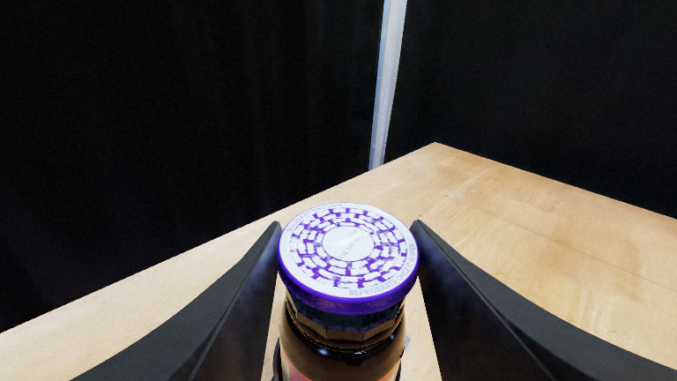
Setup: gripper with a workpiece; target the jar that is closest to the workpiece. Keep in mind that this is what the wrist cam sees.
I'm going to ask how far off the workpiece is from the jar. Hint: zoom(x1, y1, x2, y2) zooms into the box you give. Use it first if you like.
zoom(250, 170, 460, 380)
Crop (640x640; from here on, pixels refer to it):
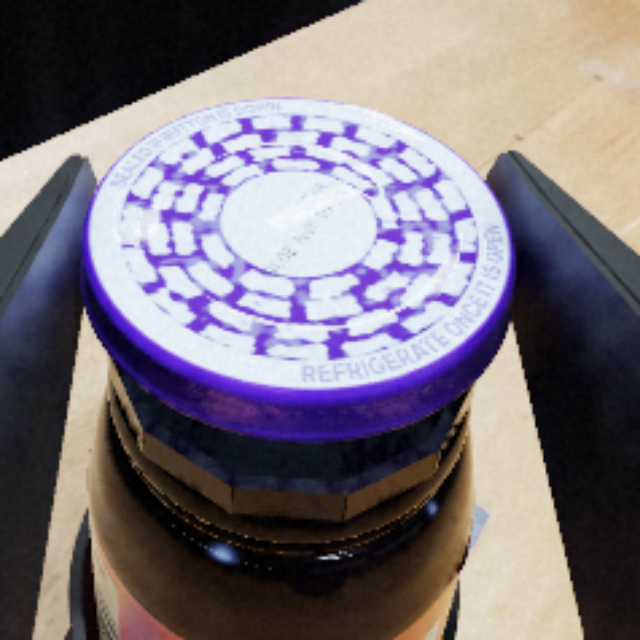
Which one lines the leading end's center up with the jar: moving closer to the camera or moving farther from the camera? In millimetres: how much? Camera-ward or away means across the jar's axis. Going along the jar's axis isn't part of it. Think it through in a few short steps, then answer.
Leading end at [296, 253], jar at [293, 324]
Gap along the axis ≈ 15.2 mm
Pushed straight on, it lands at [290, 321]
Its miss has a component of 2.2 px farther from the camera
Scale that way ≈ 4.65 px/mm
Offset = 2.2 / 4.65 = 0.5 mm
Final answer: closer, 0.5 mm
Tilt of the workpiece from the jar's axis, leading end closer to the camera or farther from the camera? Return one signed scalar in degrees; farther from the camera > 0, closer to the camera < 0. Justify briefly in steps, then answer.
Leading end at [296, 253]
10 mm back along its center line: [299, 205]
If it were straight, that would be at [300, 204]
The difference has a component of 0.5 px closer to the camera
At about 4.32 px/mm, that's 0.5 / 4.32 = 0.1 mm
Its top leans asin(0.1 / 10) = 1° that way, so its leading end points farther from the camera
Final answer: 1
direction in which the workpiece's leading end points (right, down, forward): [-0.03, 0.85, 0.52]
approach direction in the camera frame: [-0.05, 0.86, 0.51]
